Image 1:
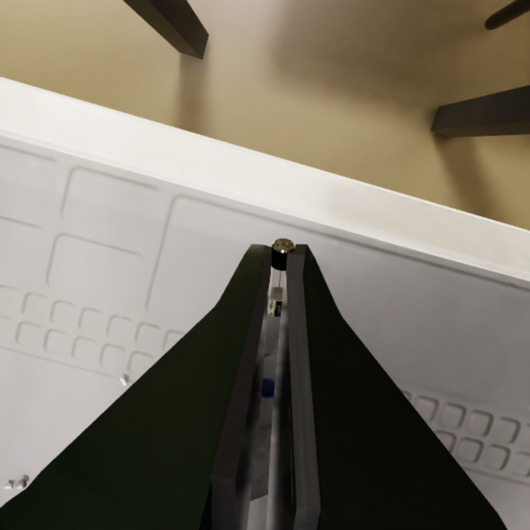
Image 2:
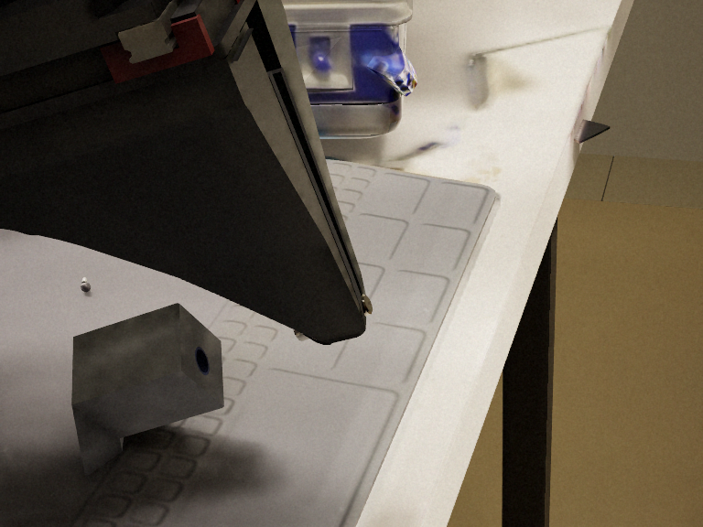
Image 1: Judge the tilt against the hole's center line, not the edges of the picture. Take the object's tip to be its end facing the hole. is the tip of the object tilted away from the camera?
yes
